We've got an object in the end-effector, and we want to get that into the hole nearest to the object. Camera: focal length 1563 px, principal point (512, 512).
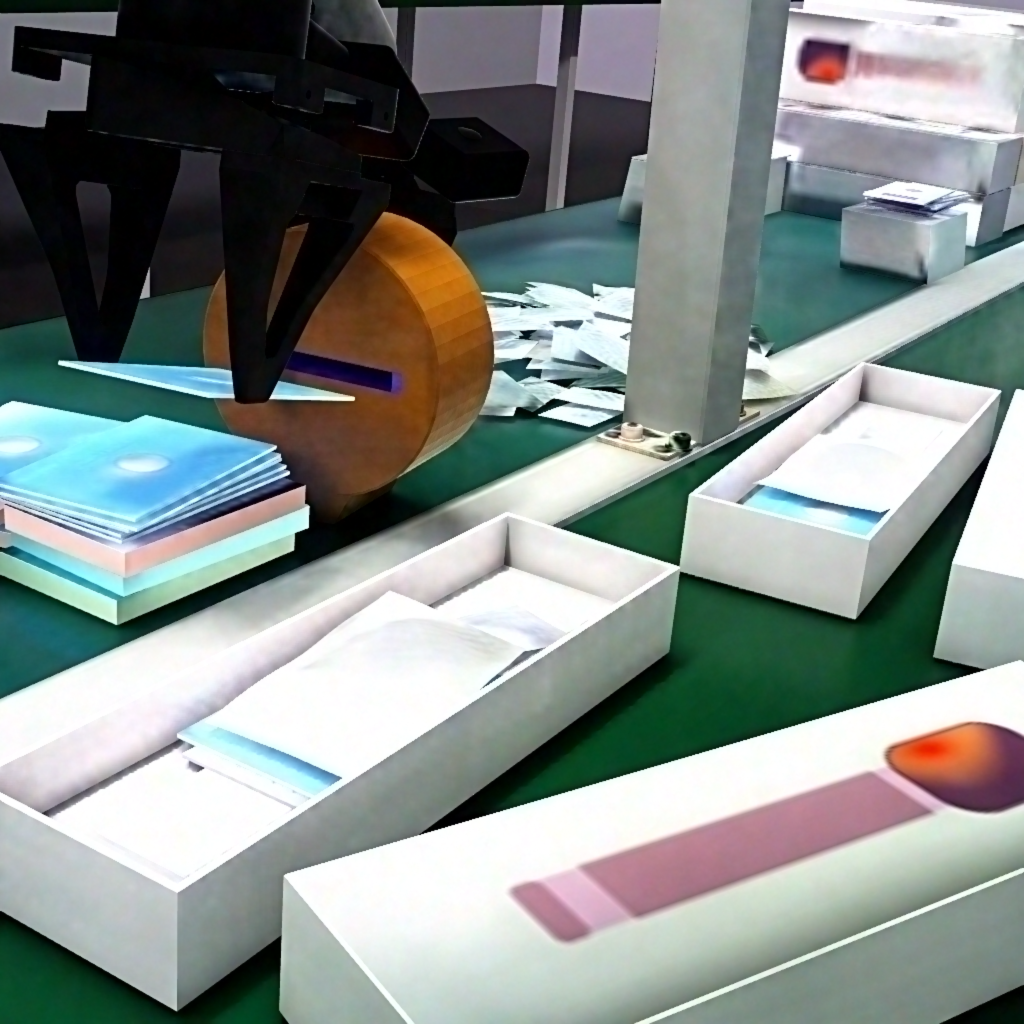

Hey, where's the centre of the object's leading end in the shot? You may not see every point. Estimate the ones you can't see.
(285, 384)
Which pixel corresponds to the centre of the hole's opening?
(316, 365)
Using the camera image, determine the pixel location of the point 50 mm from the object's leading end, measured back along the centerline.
(202, 381)
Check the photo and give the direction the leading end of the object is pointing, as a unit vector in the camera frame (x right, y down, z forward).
[0.42, -0.05, 0.91]
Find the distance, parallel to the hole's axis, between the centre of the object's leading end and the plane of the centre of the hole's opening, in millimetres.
27.2 mm
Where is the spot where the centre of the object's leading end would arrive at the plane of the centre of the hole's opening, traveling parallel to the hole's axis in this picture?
(325, 367)
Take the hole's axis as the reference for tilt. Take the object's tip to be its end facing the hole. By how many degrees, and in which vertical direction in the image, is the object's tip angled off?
14° down
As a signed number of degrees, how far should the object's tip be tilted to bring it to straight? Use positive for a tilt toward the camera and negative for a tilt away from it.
+6°
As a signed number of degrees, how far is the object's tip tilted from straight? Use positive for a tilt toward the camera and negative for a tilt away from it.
-6°
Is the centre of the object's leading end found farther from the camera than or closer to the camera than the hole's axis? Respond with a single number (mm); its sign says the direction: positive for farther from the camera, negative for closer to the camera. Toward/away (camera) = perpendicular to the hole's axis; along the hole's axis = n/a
-3.3
